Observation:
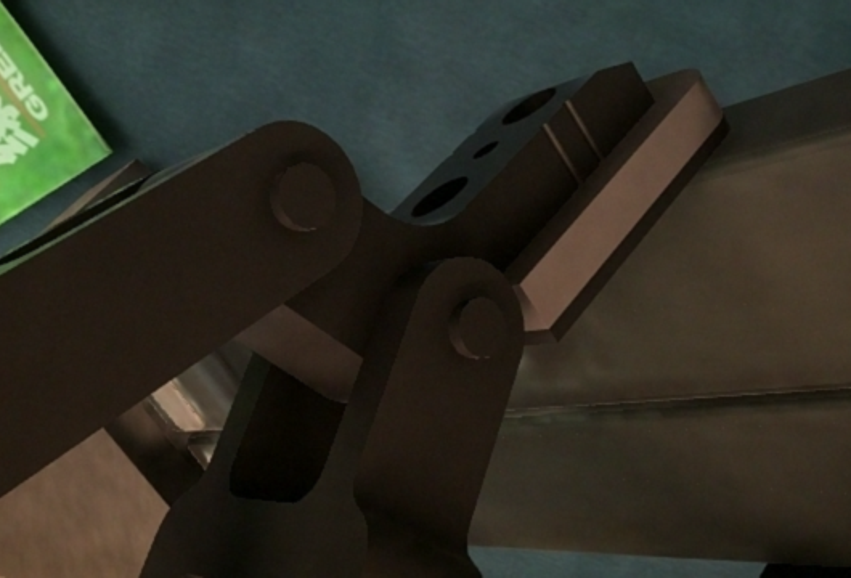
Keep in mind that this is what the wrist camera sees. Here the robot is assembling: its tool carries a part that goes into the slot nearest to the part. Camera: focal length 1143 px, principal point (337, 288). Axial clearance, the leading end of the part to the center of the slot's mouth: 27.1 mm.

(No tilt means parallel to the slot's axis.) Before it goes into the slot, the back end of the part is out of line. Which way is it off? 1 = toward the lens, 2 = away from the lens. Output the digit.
2
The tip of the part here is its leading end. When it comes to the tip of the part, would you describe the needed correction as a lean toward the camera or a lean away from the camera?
Away
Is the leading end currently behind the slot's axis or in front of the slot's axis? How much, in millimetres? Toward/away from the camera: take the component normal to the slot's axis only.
0.3 mm behind
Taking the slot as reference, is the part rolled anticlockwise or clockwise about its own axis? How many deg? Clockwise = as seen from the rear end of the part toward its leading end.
0°
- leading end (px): (199, 414)
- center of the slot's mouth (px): (144, 418)
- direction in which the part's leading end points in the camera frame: [-0.60, 0.13, 0.79]
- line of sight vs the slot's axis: 24°
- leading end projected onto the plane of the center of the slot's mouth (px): (145, 419)
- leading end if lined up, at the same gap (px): (197, 412)
